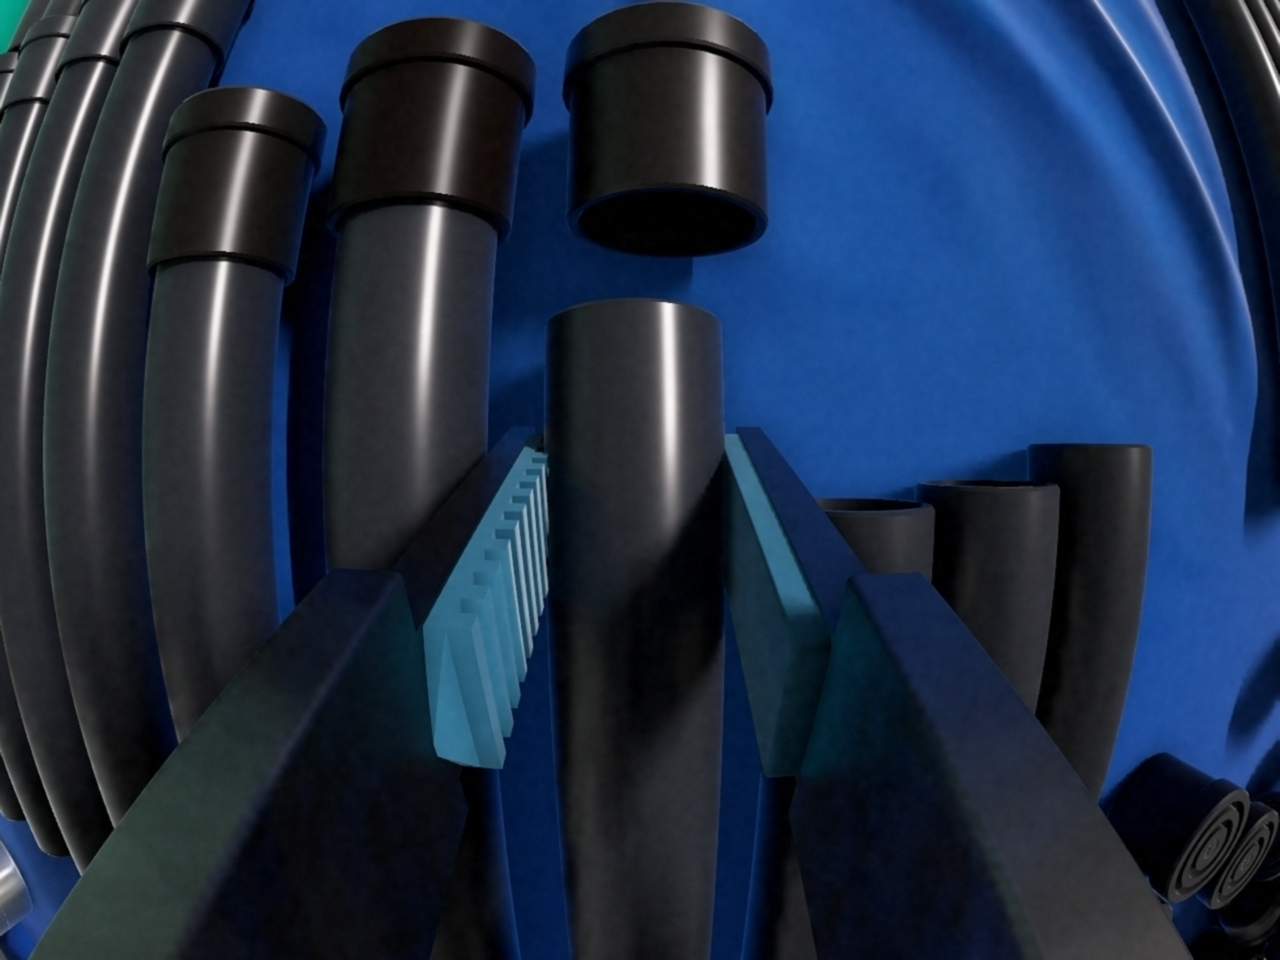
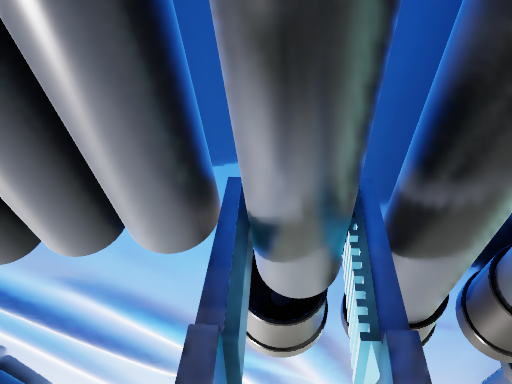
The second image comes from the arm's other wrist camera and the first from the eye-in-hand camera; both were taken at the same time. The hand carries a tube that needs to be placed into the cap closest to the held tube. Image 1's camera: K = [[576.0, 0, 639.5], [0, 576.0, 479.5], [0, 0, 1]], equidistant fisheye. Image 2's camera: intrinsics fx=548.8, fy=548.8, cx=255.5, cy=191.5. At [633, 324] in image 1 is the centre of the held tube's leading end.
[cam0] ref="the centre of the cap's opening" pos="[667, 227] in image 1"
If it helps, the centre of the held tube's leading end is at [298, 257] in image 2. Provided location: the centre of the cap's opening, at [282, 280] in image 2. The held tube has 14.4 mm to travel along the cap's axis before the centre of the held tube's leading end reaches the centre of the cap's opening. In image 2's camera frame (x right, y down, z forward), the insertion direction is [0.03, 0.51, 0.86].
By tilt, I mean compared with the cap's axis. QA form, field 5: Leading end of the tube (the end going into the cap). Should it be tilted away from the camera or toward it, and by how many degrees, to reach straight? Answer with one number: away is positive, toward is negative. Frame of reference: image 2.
-4°
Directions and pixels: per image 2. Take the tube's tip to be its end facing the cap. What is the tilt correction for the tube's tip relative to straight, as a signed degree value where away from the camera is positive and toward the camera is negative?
-4°
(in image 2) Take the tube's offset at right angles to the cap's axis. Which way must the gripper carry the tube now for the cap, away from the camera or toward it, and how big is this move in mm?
Toward the camera, 2 mm.
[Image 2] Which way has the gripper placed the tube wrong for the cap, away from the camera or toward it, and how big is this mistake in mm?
Away from the camera, 2 mm.
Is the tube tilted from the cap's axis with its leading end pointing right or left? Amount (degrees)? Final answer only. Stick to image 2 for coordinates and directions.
Right, 1°
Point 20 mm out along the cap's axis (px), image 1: [665, 361]
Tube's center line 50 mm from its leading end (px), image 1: [636, 674]
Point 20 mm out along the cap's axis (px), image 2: [283, 254]
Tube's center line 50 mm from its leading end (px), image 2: [300, 177]
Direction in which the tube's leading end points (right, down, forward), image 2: [0.06, 0.45, 0.89]
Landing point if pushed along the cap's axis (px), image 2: [296, 276]
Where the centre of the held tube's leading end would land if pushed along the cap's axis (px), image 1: [635, 231]
